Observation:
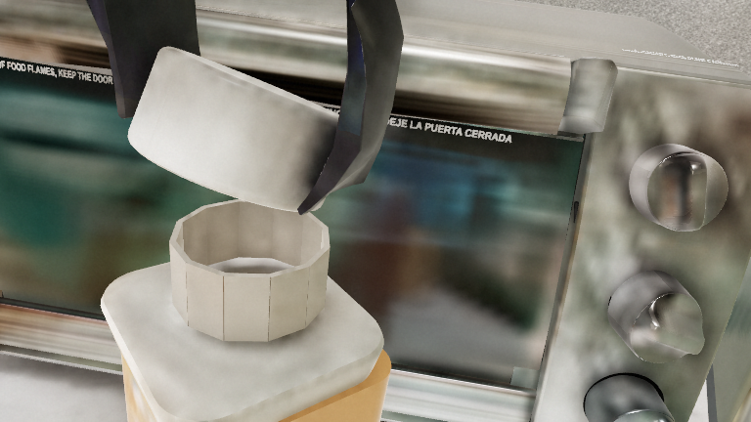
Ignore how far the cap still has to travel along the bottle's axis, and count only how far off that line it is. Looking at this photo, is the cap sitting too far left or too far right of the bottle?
It's sitting too far left.

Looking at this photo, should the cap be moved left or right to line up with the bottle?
It should be moved right.

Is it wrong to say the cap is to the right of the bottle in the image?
Yes

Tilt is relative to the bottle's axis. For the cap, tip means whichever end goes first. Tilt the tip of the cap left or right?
Right

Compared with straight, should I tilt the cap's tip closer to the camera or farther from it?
Farther from the camera.

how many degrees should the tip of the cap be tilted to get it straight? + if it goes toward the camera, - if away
-13°

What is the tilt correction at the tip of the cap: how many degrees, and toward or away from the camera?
13° away from the camera

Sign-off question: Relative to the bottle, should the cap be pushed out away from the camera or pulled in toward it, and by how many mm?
Out away from the camera, 4 mm

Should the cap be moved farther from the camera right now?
Yes
